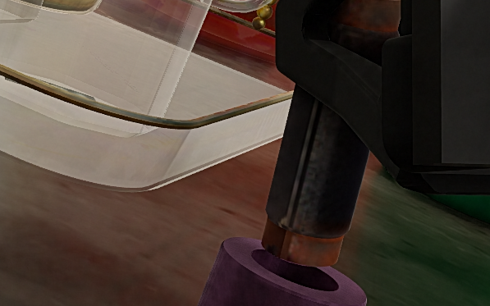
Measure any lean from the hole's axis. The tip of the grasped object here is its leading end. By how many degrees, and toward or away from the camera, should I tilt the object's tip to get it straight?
5 degrees, toward the camera.
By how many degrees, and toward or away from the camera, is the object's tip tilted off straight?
5 degrees, away from the camera.
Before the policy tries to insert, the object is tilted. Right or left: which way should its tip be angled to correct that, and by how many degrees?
Left, 8 degrees
